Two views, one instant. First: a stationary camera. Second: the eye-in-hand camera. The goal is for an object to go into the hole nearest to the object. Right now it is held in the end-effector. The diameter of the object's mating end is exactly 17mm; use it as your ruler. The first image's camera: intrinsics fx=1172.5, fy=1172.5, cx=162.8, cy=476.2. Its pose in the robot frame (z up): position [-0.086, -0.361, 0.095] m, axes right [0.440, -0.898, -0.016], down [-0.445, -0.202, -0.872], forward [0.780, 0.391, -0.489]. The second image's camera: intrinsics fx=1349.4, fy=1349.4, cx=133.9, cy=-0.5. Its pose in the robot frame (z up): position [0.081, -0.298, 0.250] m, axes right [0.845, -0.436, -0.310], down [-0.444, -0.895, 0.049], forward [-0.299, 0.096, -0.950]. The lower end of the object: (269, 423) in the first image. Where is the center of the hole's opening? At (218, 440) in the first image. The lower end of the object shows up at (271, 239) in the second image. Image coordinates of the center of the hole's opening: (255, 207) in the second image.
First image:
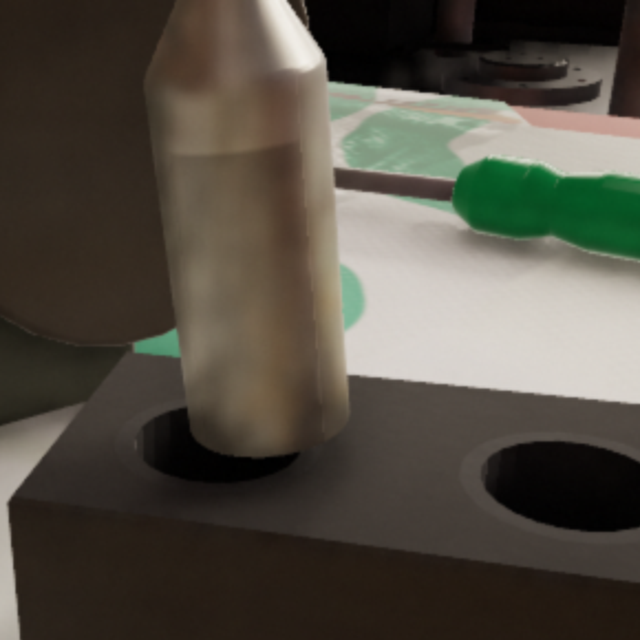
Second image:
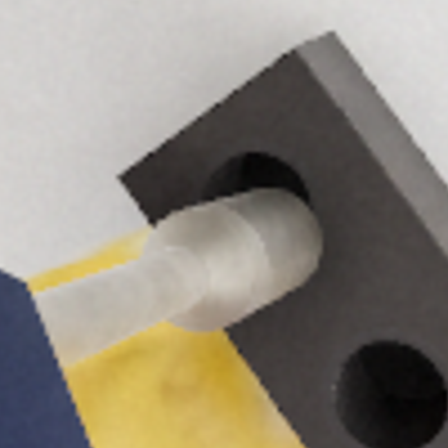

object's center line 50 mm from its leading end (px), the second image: (156, 288)
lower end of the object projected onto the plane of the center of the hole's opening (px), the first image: (268, 447)
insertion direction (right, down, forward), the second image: [0.31, -0.05, 0.95]
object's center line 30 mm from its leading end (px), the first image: (240, 136)
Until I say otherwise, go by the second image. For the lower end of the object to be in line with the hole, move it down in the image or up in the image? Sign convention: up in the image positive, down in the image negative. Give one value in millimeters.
4.4
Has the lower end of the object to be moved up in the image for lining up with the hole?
yes
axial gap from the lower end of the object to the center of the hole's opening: 2.9 mm
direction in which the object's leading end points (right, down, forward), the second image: [0.39, 0.04, 0.92]
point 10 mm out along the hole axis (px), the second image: (241, 220)
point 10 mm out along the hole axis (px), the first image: (218, 355)
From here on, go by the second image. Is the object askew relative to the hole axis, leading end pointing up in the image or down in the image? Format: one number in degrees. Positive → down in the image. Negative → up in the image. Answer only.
5
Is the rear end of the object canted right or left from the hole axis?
left
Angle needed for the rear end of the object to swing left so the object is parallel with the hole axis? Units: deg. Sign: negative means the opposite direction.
-5
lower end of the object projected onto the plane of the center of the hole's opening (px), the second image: (275, 236)
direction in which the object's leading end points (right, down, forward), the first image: [0.13, 0.87, 0.47]
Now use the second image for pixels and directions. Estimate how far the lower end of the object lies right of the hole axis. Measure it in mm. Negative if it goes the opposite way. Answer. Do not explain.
3.3
